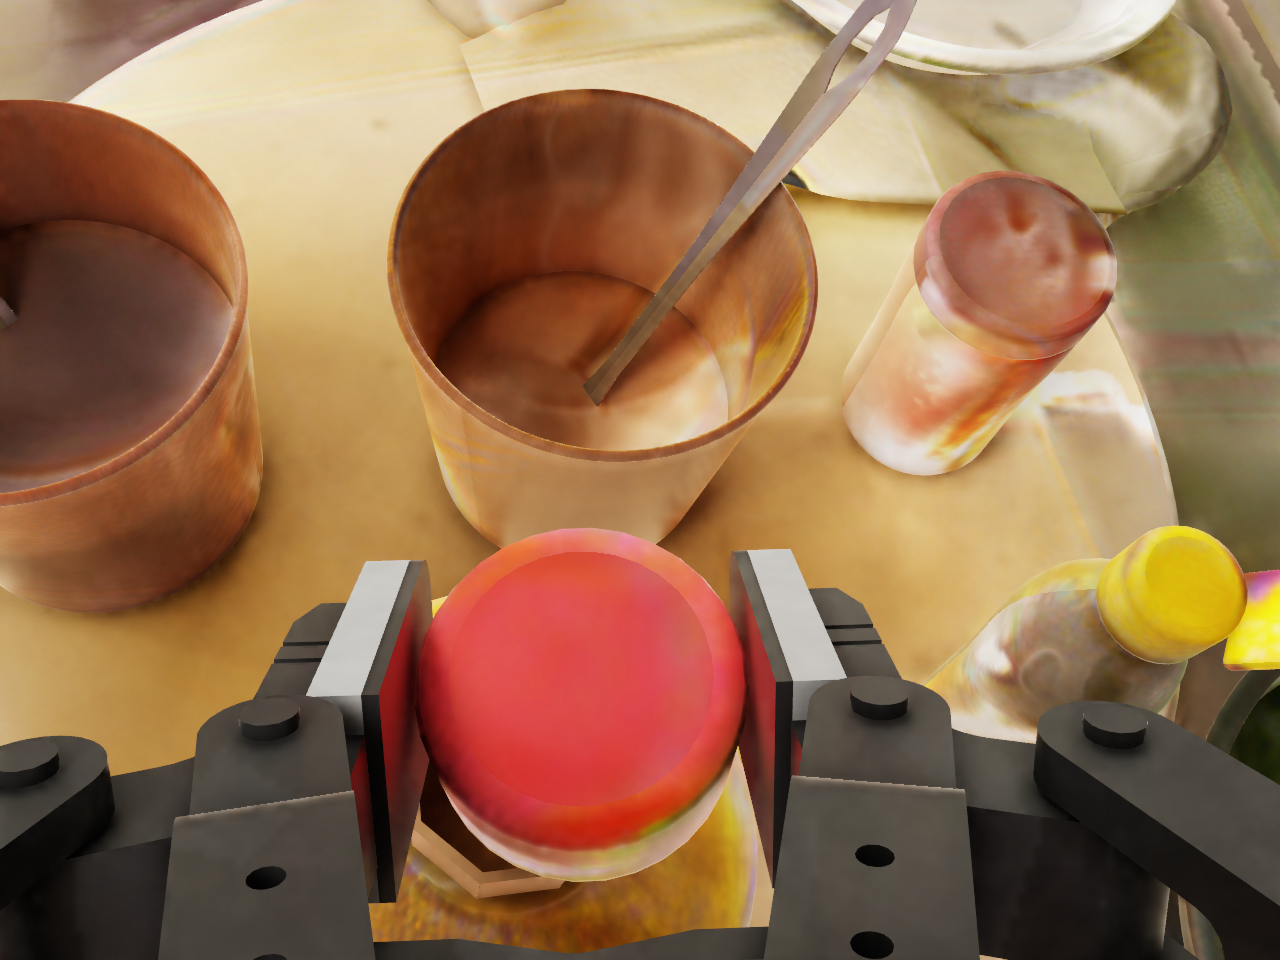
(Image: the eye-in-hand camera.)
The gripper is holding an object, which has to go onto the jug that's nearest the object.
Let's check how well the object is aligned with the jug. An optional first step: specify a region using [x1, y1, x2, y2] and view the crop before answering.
[310, 410, 860, 960]
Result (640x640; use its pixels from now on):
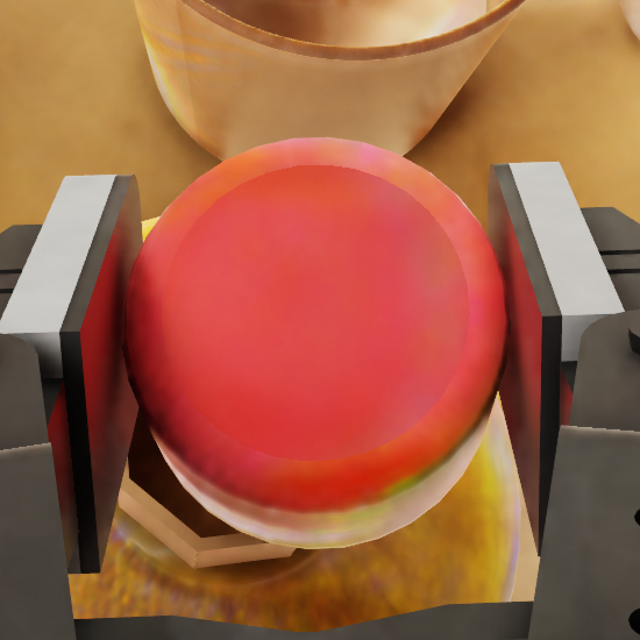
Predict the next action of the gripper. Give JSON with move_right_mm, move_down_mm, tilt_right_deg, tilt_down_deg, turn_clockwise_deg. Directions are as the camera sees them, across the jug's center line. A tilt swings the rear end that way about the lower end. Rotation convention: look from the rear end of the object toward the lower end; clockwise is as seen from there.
{"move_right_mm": -7.6, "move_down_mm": 0.7, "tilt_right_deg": 6, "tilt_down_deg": 2, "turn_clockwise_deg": 0}
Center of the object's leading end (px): [320, 371]
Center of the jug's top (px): [237, 419]
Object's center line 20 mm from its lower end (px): [316, 312]
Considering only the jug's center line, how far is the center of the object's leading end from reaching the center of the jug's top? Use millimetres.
Hard to tell from nearly end-on: roughly 19 to 38 mm. A side view would help.
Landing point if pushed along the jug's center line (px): [303, 415]
